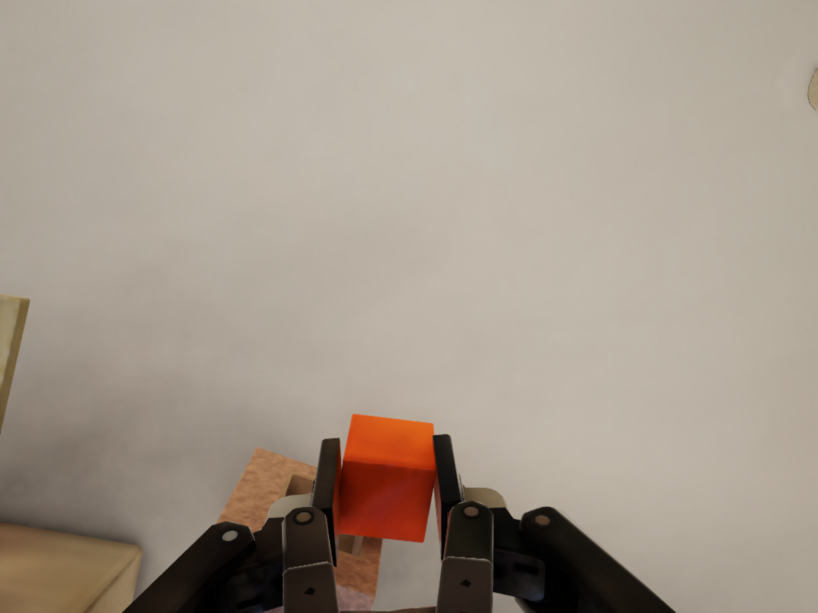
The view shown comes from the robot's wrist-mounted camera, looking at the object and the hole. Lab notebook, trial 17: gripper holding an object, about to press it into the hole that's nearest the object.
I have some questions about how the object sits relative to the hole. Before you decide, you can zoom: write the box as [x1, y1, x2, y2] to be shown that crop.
[180, 303, 490, 613]
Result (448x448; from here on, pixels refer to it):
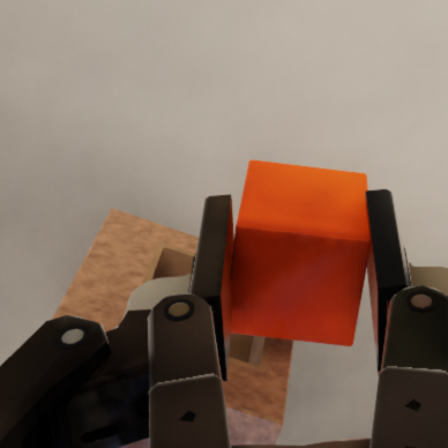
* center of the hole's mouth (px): (208, 303)
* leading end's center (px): (291, 299)
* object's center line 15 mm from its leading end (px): (299, 247)
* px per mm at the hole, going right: 3.9
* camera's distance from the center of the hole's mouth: 23.9 cm
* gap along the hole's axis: 14.3 mm
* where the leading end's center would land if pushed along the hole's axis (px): (272, 344)

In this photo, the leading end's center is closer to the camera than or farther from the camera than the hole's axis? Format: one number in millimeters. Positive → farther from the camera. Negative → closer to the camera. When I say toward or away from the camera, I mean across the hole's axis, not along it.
-5.0

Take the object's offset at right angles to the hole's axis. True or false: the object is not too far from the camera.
True

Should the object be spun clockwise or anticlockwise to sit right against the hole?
clockwise

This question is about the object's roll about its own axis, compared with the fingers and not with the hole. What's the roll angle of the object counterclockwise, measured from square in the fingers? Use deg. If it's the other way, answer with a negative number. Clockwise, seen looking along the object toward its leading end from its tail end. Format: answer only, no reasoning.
-2.8

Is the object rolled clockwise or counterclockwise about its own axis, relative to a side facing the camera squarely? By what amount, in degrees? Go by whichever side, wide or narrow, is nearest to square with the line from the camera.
2.4° counterclockwise

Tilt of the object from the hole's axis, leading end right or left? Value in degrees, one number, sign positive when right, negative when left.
12.4

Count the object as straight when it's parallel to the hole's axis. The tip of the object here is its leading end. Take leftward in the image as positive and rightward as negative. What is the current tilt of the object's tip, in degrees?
-12.4°
